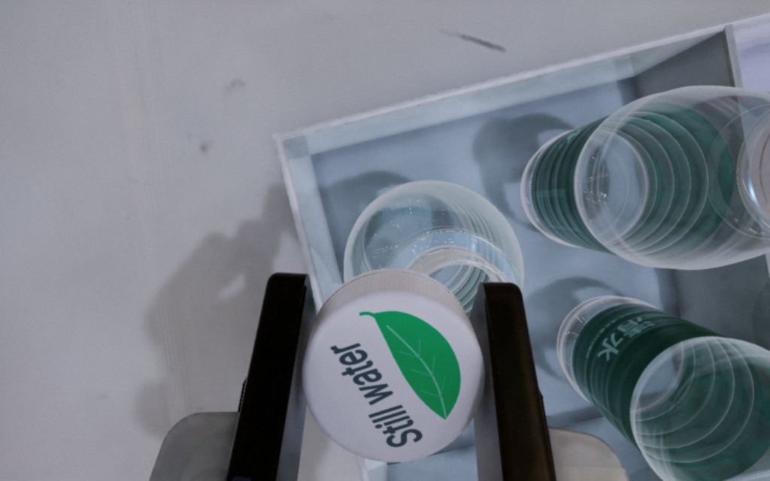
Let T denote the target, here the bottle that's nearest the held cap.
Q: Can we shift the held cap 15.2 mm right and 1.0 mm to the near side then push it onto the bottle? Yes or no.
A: No. Tilt the held cap's back end 5° to the near side, pivoting on its leading end. Then make that move, and guide it straight on.
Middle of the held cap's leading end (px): (392, 347)
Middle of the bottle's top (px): (460, 316)
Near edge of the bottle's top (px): (443, 257)
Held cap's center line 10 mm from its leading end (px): (392, 367)
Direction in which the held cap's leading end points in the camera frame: [0.00, -0.16, 0.99]
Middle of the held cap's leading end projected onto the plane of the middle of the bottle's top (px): (392, 341)
